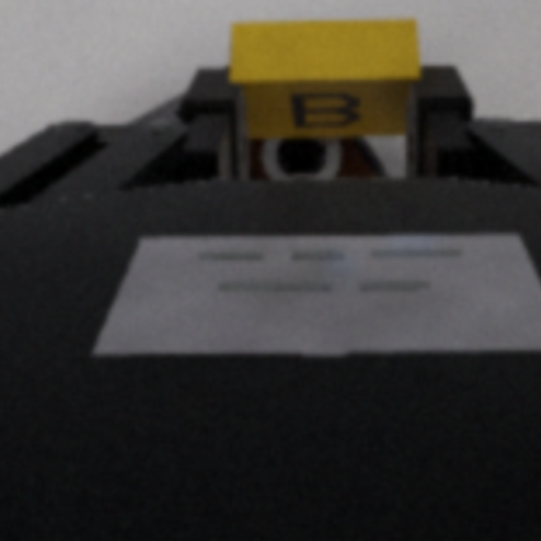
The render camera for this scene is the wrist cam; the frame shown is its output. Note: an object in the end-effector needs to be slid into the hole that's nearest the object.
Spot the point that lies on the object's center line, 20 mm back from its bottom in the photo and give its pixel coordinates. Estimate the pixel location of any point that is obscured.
(325, 89)

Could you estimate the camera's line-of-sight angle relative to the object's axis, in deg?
19°

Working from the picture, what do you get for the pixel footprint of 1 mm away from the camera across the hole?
5.4

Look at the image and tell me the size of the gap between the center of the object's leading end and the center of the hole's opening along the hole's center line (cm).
0.93 cm

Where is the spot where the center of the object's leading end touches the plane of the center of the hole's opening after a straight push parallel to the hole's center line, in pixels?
(326, 152)

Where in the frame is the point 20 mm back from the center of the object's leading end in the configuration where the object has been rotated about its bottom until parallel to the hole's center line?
(328, 85)

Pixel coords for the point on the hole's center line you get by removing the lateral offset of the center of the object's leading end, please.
(300, 135)

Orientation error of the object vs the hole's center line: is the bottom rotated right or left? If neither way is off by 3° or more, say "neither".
neither

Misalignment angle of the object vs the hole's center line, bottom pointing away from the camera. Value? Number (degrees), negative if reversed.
+2

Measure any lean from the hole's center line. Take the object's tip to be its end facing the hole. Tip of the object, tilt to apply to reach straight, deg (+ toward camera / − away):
2°

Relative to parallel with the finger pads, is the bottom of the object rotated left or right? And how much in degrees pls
Right, 1°
